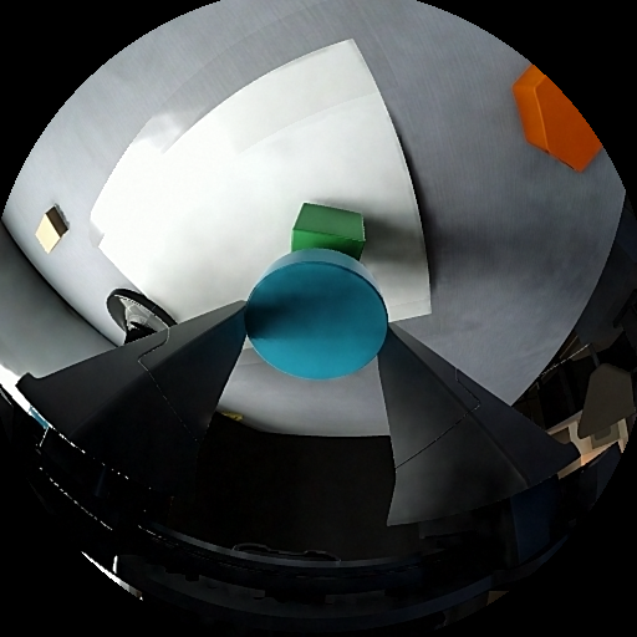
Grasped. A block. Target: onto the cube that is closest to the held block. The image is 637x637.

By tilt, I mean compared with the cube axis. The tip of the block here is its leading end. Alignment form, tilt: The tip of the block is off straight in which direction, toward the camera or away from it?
The tip is off straight by 17° away from the camera.
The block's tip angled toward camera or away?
away
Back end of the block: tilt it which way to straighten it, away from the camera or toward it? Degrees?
Away from the camera, 17°
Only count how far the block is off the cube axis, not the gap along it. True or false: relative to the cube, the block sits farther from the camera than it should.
True
